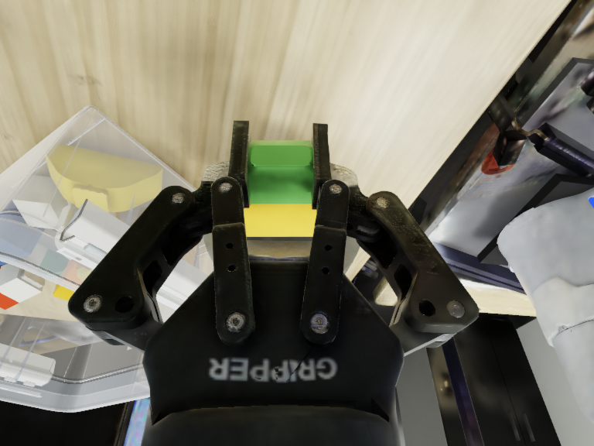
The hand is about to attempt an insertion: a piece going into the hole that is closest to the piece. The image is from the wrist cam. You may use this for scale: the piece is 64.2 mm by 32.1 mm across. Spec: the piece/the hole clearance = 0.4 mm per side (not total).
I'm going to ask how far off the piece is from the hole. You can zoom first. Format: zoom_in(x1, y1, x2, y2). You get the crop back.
zoom_in(170, 110, 340, 280)
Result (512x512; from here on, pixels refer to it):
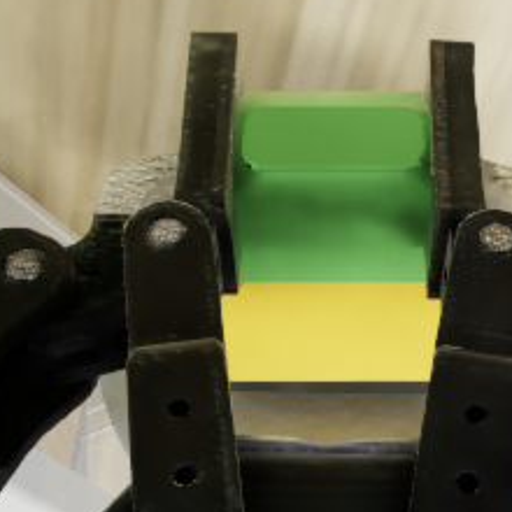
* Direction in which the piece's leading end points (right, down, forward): [-0.02, 0.37, 0.93]

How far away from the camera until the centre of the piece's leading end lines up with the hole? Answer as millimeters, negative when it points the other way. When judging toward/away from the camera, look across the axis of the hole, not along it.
3
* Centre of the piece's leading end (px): (340, 312)
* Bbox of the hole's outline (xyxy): [194, 258, 483, 395]
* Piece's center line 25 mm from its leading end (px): (337, 261)
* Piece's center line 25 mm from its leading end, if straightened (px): (339, 262)
